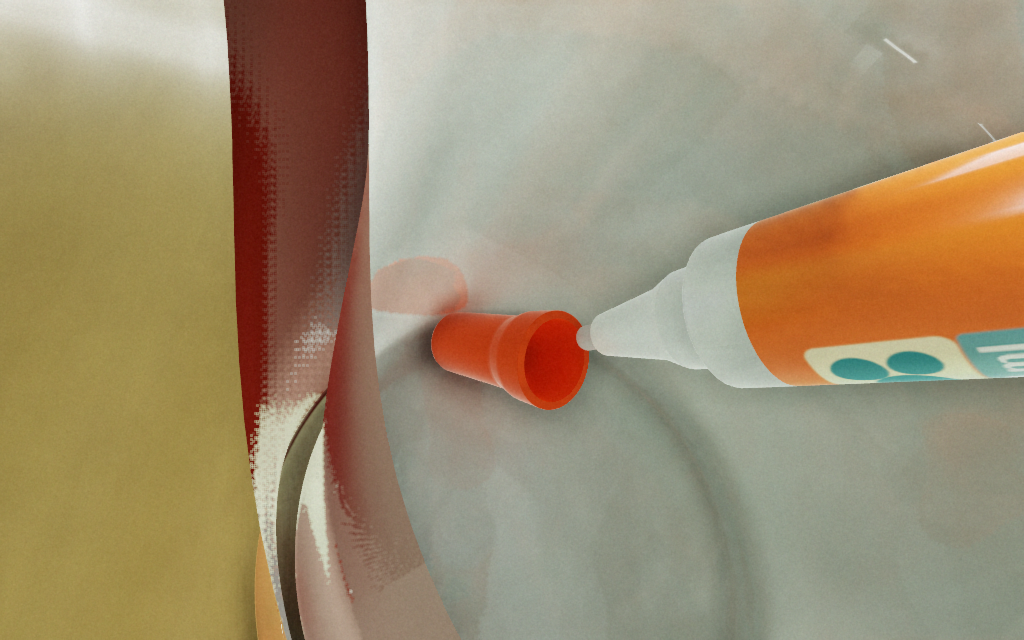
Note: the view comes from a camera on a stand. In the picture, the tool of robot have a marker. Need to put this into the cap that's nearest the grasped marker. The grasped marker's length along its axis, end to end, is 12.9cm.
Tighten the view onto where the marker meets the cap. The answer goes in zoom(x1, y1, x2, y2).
zoom(500, 180, 770, 450)
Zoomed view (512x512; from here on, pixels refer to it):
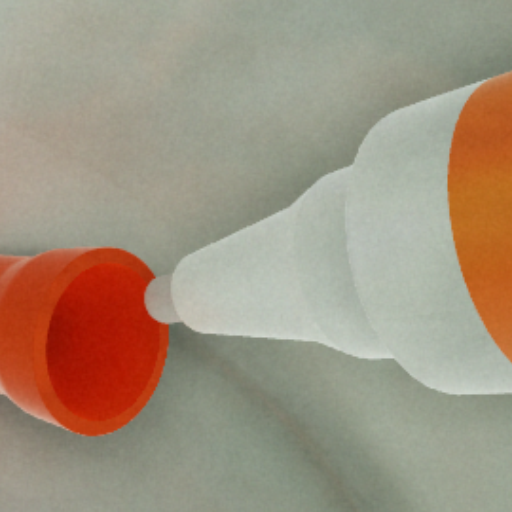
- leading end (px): (156, 301)
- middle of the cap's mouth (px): (105, 342)
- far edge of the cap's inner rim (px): (158, 349)
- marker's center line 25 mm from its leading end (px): (446, 247)
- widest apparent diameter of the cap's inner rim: 159 px
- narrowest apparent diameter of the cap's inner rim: 111 px
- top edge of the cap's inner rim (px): (118, 263)
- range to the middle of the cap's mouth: 7.2 cm
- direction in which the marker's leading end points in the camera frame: [-0.53, 0.16, 0.83]
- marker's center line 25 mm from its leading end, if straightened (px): (477, 344)
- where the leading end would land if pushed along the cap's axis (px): (133, 298)
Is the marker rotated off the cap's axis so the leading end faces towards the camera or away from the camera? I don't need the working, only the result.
away
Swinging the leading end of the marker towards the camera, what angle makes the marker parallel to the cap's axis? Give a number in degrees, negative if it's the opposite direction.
9
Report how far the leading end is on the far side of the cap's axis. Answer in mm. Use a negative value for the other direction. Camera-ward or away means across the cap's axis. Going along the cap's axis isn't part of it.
2.4
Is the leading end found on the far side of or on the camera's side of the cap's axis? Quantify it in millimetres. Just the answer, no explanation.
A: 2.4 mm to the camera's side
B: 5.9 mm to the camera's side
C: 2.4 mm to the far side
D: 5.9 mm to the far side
C
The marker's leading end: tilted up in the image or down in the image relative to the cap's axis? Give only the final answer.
down
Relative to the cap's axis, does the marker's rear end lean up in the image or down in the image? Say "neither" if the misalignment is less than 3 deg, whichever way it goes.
up
